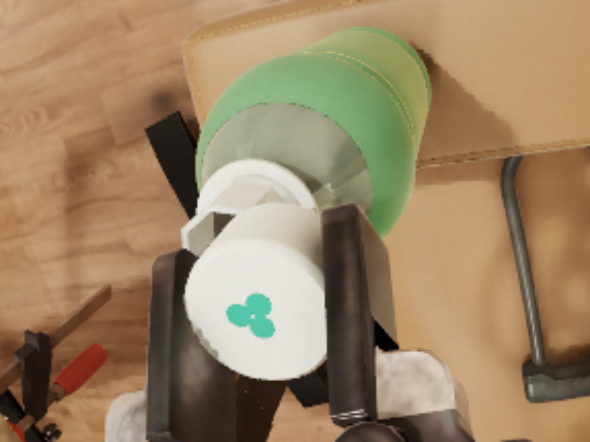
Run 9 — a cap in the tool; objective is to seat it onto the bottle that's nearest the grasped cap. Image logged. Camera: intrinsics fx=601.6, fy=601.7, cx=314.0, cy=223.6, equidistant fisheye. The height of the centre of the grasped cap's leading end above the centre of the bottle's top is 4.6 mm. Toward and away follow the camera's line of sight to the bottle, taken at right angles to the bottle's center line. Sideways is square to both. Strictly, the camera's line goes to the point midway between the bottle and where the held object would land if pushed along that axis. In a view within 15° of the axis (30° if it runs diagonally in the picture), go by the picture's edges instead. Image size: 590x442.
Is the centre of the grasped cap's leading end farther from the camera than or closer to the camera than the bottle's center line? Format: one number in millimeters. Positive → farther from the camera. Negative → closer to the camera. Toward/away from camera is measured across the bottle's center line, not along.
-8

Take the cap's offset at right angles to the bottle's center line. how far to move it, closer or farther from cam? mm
farther, 8 mm

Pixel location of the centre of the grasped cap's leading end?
(284, 270)

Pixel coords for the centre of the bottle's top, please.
(229, 256)

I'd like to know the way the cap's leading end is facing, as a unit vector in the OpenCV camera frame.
[0.20, -0.39, 0.90]

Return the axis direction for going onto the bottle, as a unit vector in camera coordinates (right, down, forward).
[0.22, -0.39, 0.89]

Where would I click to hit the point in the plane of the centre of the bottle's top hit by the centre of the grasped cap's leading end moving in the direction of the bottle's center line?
(290, 260)

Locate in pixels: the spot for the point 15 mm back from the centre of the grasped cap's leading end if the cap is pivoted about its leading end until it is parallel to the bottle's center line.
(262, 307)

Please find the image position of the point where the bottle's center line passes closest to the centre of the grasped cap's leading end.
(222, 265)
